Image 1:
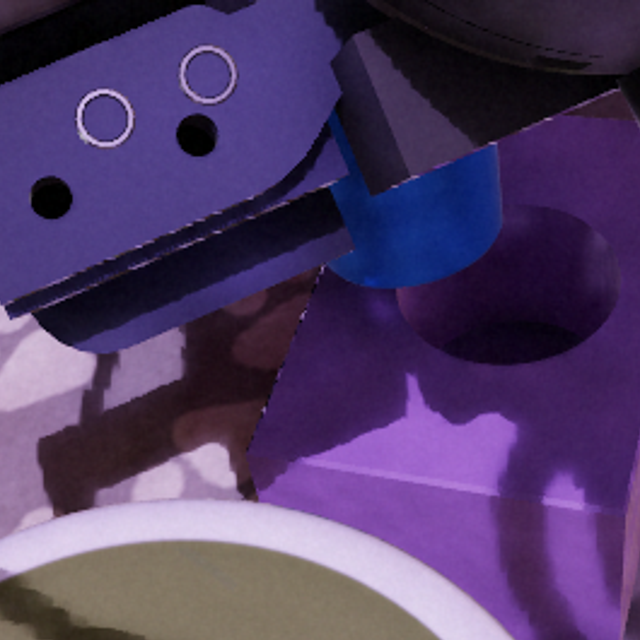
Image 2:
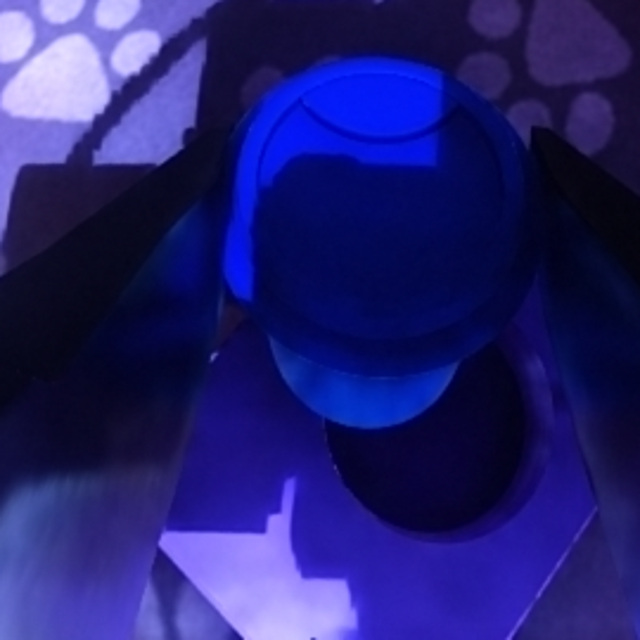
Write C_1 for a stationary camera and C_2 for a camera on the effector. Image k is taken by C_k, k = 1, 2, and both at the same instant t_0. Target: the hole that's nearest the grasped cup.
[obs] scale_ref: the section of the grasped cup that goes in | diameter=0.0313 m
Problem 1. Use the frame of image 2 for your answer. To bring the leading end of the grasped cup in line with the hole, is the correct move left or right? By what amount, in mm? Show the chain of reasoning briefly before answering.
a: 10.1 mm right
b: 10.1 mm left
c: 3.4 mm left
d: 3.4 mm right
Leading end at (365, 329), hole at (437, 408)
Gap along the axis ≈ 5.2 mm
Pushed straight in, it lands at (364, 333)
Its miss has a component of 70.0 px left
Scale that way ≈ 6.96 px/mm
Offset = 70.0 / 6.96 = 10.1 mm
So: a
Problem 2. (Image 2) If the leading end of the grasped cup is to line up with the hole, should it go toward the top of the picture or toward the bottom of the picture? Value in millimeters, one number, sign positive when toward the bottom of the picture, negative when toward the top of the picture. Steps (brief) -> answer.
Leading end at (365, 329), hole at (437, 408)
Gap along the axis ≈ 5.2 mm
Pushed straight in, it lands at (364, 333)
Its miss has a component of 75.4 px toward the top of the picture
Scale that way ≈ 7.59 px/mm
Offset = 75.4 / 7.59 = 9.9 mm
So: 9.9
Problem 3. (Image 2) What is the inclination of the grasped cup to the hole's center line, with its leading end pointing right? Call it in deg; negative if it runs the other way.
-1
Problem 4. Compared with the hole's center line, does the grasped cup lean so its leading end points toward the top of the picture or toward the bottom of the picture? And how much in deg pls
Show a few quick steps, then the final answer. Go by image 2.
Leading end at (365, 329)
30 mm back along its center line: (374, 234)
If it were straight, that would be at (371, 302)
The difference has a component of 69.4 px toward the top of the picture
At about 8.75 px/mm, that's 69.4 / 8.75 = 7.9 mm
Its rear end leans asin(7.9 / 30) = 15° that way, so its leading end points toward the bottom of the picture
So: down, 15°
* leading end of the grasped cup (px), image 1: (413, 242)
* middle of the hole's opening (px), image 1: (507, 280)
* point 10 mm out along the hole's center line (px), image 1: (504, 232)
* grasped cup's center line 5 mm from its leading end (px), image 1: (407, 213)
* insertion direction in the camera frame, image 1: [0.17, 0.59, 0.79]
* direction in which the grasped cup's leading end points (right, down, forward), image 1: [0.25, 0.76, 0.60]
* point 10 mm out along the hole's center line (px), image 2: (443, 405)
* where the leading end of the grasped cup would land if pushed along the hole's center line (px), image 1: (416, 266)
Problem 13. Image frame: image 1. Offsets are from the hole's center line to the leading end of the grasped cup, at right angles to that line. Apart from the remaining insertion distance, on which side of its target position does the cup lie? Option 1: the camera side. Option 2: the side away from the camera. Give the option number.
2
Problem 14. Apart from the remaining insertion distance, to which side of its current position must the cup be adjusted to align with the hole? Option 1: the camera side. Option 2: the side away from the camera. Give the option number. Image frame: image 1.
1
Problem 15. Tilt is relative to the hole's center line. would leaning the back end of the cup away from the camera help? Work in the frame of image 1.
no
